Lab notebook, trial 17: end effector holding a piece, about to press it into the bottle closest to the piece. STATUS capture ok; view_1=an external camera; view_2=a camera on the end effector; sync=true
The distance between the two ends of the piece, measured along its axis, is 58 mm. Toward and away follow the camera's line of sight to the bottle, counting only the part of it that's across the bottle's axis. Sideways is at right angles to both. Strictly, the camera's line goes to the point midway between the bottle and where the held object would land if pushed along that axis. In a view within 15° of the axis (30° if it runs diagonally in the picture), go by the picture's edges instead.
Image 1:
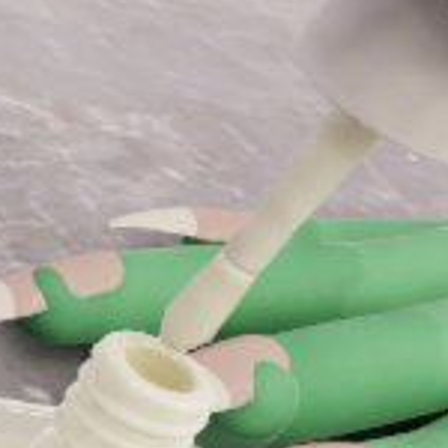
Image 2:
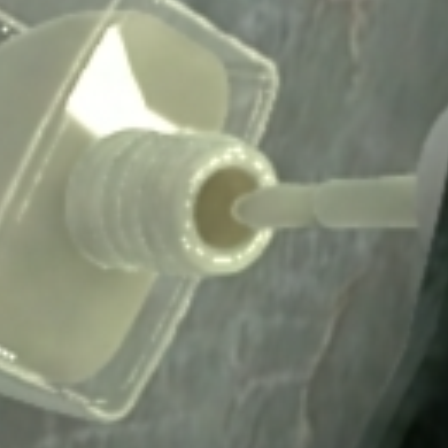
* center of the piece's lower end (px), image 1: x=170, y=344
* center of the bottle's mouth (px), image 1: x=160, y=367
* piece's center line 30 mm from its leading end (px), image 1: x=397, y=72
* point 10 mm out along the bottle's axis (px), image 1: x=217, y=283
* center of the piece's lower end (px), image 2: x=242, y=207
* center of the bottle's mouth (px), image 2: x=229, y=208
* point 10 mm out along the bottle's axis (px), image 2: x=307, y=215
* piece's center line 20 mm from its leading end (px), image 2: x=419, y=200
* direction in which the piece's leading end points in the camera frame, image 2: [-0.76, 0.13, 0.64]
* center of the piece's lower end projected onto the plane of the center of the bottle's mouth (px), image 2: x=224, y=206
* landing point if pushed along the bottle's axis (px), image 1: x=158, y=363
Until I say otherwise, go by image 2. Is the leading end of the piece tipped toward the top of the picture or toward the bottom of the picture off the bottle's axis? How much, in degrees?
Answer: down, 4.9°
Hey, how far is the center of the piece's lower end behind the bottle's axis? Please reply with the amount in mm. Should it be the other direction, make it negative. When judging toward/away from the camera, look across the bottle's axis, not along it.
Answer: 0
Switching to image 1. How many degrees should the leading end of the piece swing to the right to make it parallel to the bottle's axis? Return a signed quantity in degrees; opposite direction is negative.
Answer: 4.6
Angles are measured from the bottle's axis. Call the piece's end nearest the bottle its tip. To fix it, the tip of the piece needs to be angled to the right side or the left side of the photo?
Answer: It needs to be angled to the right side.
